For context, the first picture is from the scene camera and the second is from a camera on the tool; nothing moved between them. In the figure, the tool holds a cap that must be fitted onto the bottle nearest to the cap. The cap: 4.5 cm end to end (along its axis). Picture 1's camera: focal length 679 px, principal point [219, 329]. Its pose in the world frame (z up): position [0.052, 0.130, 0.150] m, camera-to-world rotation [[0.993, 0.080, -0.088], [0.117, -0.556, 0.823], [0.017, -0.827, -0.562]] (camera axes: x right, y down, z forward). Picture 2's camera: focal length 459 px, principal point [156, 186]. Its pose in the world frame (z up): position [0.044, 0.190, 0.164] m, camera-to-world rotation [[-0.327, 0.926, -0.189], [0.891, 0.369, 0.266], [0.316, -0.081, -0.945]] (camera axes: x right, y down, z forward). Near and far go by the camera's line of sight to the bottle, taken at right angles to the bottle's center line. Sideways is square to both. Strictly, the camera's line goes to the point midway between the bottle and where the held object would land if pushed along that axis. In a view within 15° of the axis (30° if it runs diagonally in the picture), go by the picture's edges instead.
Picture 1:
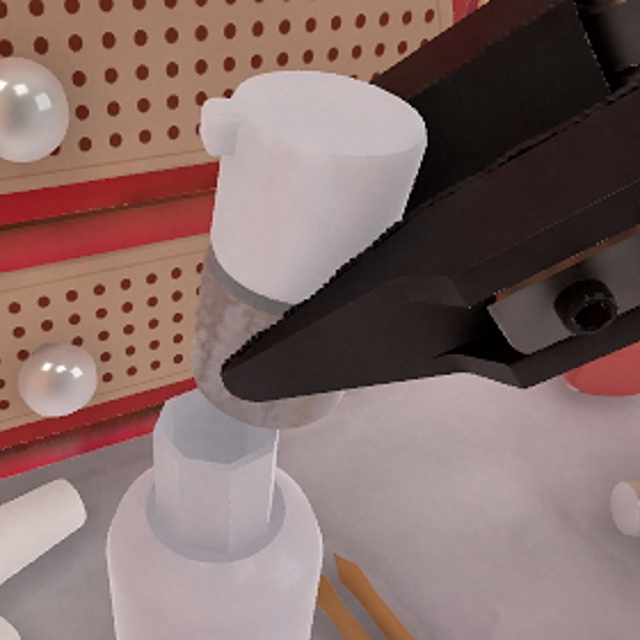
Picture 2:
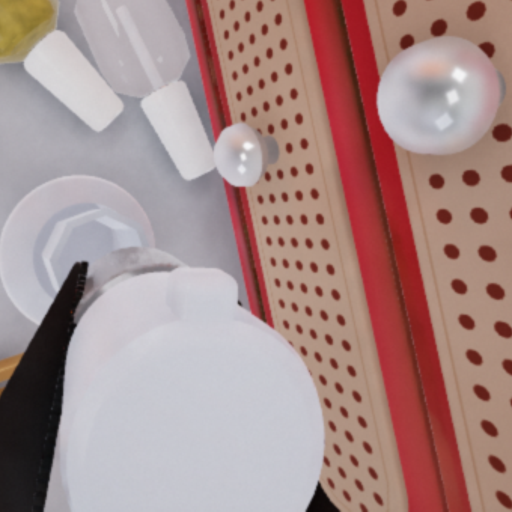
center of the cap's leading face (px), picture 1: [267, 372]
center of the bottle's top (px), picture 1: [217, 424]
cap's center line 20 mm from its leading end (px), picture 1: [290, 273]
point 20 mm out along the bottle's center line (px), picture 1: [219, 318]
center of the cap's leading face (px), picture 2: [135, 314]
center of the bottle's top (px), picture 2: [104, 261]
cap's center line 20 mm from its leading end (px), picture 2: [154, 352]
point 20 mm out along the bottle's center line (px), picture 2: [132, 271]
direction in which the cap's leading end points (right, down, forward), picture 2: [-0.17, 0.01, 0.99]
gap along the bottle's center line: 5.2 mm
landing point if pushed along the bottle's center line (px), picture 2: [128, 309]
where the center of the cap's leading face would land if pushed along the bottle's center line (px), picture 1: [265, 397]

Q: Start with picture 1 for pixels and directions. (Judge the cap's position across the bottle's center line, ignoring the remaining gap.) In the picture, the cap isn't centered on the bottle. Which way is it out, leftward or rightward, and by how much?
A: Rightward, 7.5 mm

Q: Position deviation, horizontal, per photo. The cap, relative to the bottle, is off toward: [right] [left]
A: Right

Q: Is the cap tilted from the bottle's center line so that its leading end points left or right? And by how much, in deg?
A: left, 6.4°

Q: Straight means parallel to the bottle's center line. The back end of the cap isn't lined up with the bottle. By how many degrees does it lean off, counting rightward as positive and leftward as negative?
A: +6.4°

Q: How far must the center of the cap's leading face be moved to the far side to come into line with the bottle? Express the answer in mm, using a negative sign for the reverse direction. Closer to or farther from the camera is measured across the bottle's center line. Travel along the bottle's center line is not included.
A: -7.3

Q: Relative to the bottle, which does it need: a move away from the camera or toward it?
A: toward

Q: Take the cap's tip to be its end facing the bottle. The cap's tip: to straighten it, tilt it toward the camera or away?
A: Toward, by 7.0°.

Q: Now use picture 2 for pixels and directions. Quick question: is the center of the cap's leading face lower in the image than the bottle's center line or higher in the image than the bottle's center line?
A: lower

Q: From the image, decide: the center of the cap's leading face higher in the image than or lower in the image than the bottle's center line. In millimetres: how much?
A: lower, 5.9 mm

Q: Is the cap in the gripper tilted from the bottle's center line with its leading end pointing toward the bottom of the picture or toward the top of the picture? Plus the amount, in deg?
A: up, 7.6°

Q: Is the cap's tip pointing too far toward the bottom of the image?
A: No

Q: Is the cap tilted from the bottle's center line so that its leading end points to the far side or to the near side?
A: far side

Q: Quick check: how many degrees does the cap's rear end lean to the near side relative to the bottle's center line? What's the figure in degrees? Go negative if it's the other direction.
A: 5.5
